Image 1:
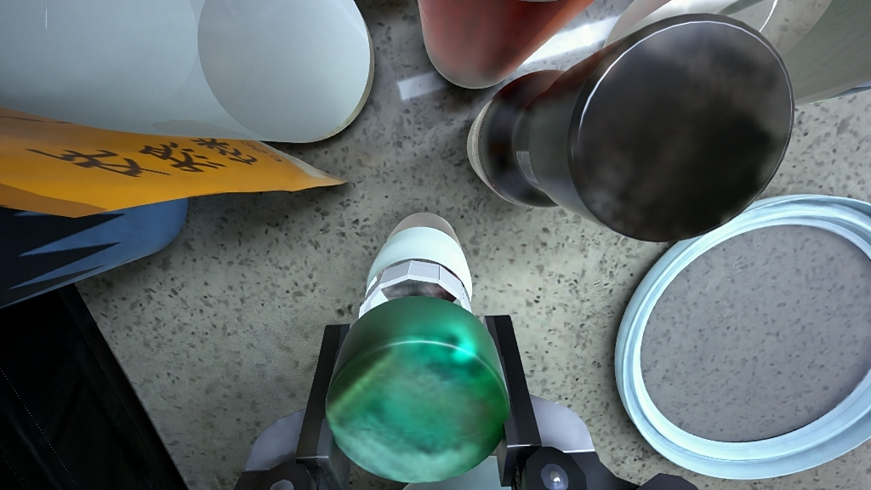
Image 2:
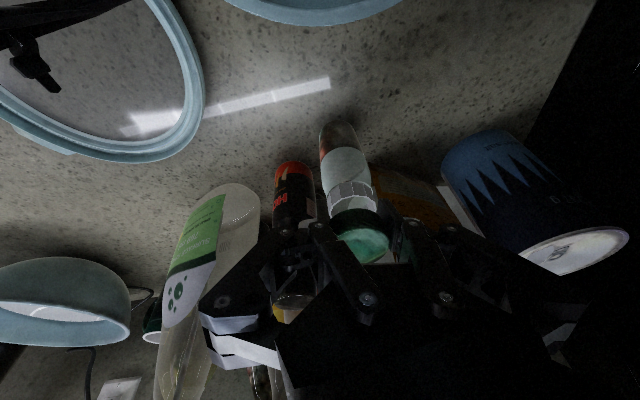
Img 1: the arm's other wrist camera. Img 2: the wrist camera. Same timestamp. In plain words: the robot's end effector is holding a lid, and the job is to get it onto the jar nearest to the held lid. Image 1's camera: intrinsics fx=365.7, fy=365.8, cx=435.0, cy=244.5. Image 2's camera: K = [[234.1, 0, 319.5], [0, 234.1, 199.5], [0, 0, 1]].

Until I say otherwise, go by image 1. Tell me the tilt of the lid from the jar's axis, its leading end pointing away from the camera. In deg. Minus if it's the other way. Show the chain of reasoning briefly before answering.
If it were straight, the lid would be seen about 33° from end-on
It's seen about 39° from end-on
Its tail end leans 39 - 33 = 6° farther from the camera, so its leading end points closer to the camera
Answer: -6

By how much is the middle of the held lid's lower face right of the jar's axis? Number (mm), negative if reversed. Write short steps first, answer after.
Leading end at [419, 365], jar at [415, 330]
Gap along the axis ≈ 17.3 mm
Pushed straight on, it lands at [422, 333]
Its miss has a component of 7.3 px right
Scale that way ≈ 3.25 px/mm
Offset = 7.3 / 3.25 = 2.2 mm
Answer: 2.2

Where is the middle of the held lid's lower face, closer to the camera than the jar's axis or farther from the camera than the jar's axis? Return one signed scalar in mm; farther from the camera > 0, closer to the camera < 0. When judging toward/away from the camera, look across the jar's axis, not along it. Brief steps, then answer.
Image 1: leading end at [419, 365], jar at [415, 330]
Image 2: leading end at [354, 229], jar at [352, 211]
Let g be the gap along the axis, d the offset away from image 1's camera, and s the offset to the right in image 1
s ≈ 2.2 mm
In image 1 it looks 8.8 mm out along the axis: 0.47 g + 0.88 d - 0.02 s = 8.8
In image 2 it looks 12.5 mm out along the axis: 0.78 g - 0.58 d - 0.25 s = 12.5
Solving: g = 17.3 mm, d = 0.8 mm
Answer: 0.8
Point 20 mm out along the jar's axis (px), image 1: [410, 367]
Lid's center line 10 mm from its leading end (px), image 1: [418, 393]
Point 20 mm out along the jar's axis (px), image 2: [357, 233]
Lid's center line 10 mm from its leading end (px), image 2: [356, 240]
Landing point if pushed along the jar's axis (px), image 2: [350, 210]
